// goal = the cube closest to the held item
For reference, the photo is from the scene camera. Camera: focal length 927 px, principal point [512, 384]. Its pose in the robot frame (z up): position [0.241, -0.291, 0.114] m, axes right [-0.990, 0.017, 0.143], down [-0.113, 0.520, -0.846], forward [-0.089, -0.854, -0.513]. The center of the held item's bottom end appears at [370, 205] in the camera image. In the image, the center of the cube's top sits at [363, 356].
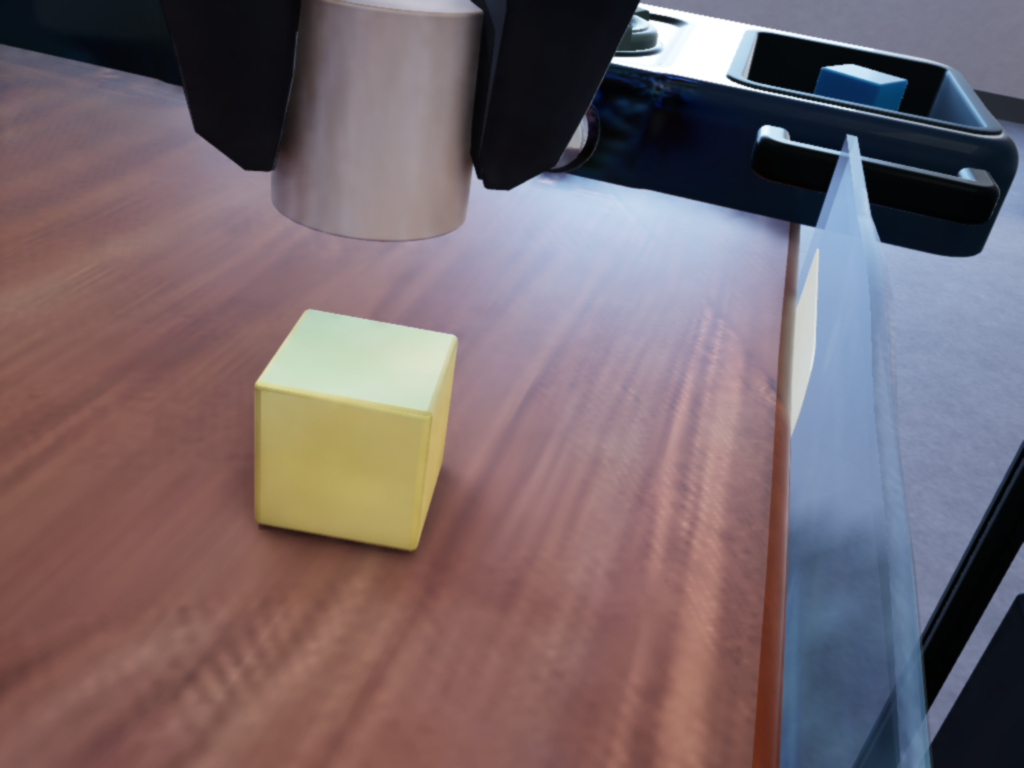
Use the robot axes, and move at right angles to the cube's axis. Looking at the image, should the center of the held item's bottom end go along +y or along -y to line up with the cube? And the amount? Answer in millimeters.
9.6 mm -y
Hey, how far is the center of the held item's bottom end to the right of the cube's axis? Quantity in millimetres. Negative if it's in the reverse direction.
-0.6
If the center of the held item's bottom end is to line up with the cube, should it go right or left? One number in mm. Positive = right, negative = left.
0.6
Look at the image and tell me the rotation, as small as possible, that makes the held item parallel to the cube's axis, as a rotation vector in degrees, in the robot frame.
[-1, 0, 0]
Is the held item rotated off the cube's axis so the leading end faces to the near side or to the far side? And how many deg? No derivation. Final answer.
1° to the near side
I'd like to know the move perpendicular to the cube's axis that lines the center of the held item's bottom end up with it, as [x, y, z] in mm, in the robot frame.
[0.2, -9.6, 0.0]
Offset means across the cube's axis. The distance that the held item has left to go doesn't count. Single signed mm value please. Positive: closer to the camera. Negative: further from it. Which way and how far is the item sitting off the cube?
9.6
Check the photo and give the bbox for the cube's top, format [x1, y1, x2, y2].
[251, 306, 460, 416]
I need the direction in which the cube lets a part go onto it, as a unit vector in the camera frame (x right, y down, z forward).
[-0.14, 0.85, 0.51]
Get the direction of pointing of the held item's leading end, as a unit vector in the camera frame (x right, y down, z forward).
[-0.14, 0.86, 0.49]
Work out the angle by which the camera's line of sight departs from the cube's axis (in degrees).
60
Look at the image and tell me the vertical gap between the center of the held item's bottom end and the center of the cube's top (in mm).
31.9
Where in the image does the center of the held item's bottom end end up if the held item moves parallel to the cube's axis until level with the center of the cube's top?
[358, 385]
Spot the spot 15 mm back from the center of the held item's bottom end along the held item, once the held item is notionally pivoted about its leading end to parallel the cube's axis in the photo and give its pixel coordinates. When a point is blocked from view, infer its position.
[377, 105]
